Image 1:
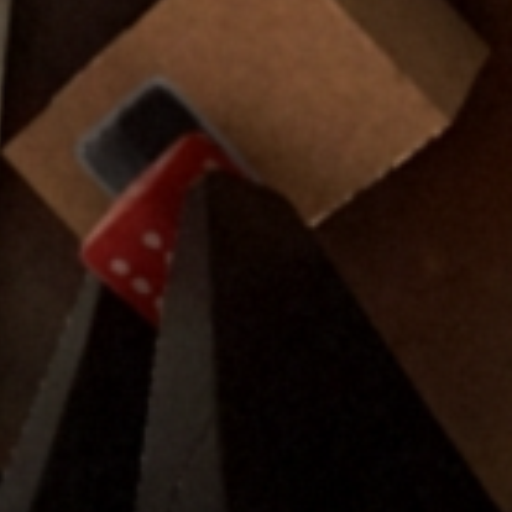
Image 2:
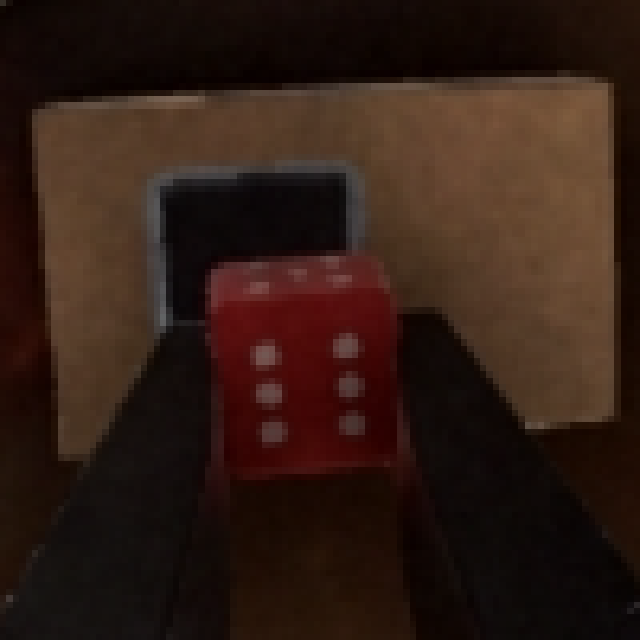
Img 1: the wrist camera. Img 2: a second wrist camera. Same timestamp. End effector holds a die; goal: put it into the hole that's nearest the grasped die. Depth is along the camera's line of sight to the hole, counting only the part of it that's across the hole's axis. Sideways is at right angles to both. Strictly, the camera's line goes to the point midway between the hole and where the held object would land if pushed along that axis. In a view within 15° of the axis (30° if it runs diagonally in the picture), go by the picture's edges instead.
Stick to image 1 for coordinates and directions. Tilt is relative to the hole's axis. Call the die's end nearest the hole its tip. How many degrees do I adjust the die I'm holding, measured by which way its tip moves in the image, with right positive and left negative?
5°
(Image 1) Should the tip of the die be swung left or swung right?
It should be swung right.
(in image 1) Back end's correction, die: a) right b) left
b
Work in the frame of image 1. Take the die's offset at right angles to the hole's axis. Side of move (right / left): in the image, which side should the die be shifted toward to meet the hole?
Left
